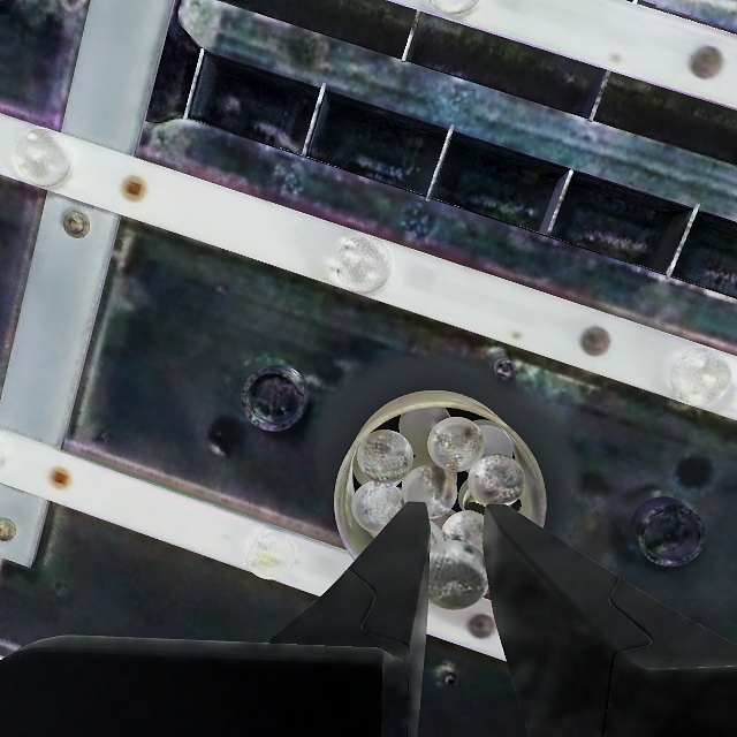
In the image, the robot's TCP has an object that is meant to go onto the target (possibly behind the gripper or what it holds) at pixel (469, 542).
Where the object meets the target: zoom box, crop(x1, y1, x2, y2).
crop(300, 350, 560, 610)
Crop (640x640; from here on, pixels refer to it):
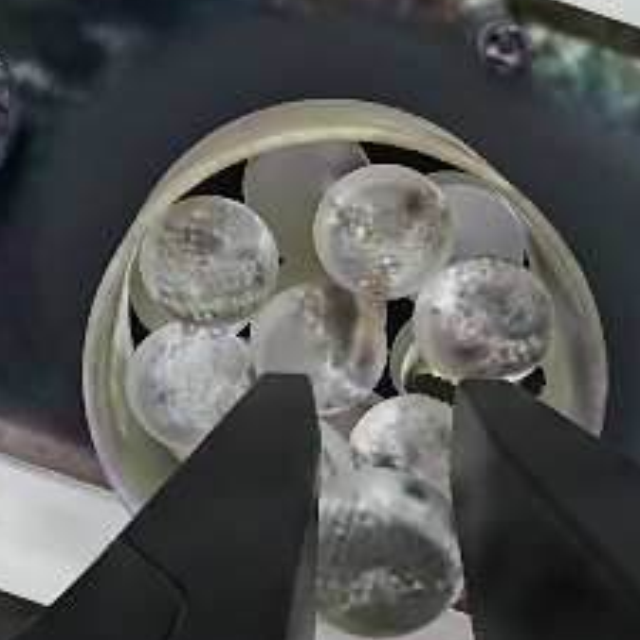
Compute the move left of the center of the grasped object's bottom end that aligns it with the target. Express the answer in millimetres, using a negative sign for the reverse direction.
-5.6
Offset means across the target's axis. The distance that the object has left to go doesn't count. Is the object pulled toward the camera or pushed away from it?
pulled
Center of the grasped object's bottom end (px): (374, 547)
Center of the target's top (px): (418, 474)
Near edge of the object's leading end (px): (356, 465)
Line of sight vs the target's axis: 27 degrees
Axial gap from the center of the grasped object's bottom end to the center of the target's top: 34.6 mm
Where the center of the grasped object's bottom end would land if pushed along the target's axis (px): (348, 387)
